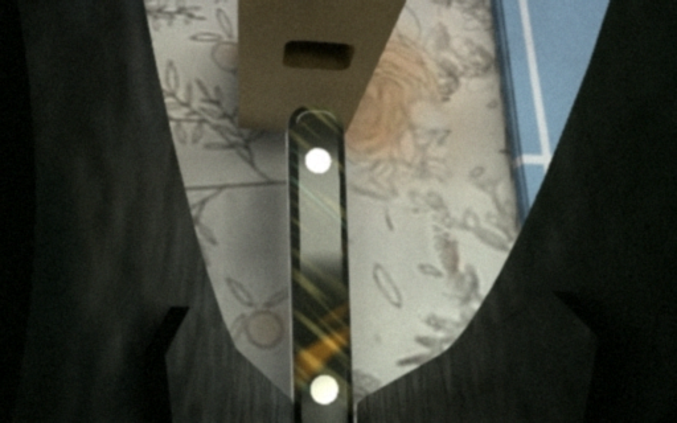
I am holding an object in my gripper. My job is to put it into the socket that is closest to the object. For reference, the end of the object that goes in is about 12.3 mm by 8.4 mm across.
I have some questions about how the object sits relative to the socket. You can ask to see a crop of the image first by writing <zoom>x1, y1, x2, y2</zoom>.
<zoom>120, 0, 480, 360</zoom>
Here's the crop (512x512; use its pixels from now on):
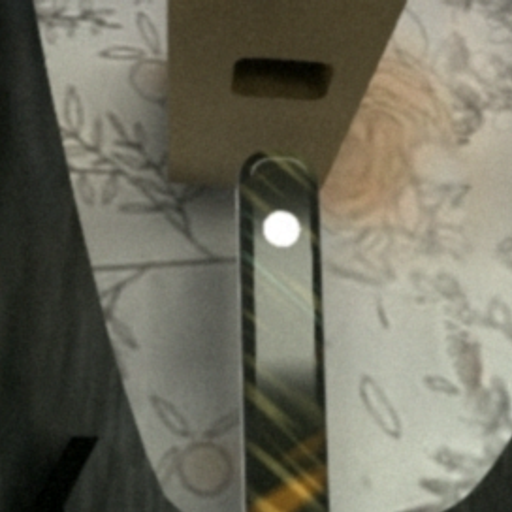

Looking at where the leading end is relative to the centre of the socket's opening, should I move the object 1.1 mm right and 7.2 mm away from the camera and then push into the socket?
Not yet. That move goes the wrong way. Swing the object's back end 4 deg towards the camera, pivoting on its leading end. Move the object 1.1 mm right and 7.2 mm towards the camera. Then slide it straight in.

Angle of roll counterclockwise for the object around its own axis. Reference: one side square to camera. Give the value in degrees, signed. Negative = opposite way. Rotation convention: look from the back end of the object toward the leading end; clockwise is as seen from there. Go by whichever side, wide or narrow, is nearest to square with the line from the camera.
-7

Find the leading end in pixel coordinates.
(276, 156)

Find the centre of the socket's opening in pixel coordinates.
(281, 79)

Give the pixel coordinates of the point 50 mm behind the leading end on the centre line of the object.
(285, 485)

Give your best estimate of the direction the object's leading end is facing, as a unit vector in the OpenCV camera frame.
[-0.03, -0.98, 0.20]

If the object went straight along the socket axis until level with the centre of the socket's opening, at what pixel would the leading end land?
(275, 104)

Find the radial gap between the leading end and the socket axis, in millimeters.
7.3 mm
